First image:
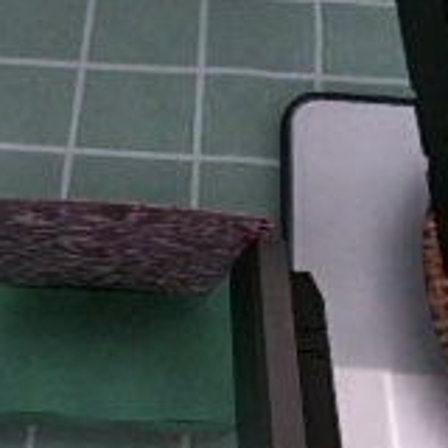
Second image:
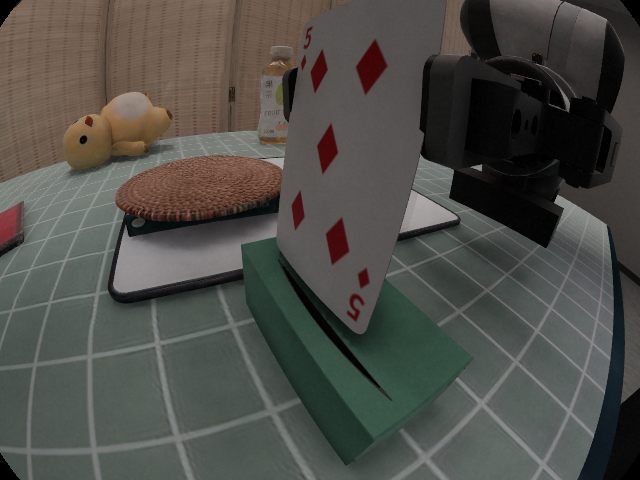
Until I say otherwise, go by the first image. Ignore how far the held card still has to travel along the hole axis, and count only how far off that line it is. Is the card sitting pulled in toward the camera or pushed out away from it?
Pulled in toward the camera, 6 mm.
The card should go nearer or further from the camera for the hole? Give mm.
Further, 6 mm.
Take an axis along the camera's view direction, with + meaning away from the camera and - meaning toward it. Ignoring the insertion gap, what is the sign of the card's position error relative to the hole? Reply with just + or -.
-
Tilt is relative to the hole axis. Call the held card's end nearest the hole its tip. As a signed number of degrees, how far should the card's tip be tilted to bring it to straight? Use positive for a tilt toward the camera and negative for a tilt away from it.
+6°
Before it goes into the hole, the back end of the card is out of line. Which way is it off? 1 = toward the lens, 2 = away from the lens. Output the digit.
1
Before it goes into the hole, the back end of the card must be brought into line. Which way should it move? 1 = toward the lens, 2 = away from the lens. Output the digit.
2
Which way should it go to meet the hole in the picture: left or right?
Left
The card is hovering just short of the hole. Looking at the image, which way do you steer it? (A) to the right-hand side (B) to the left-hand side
B
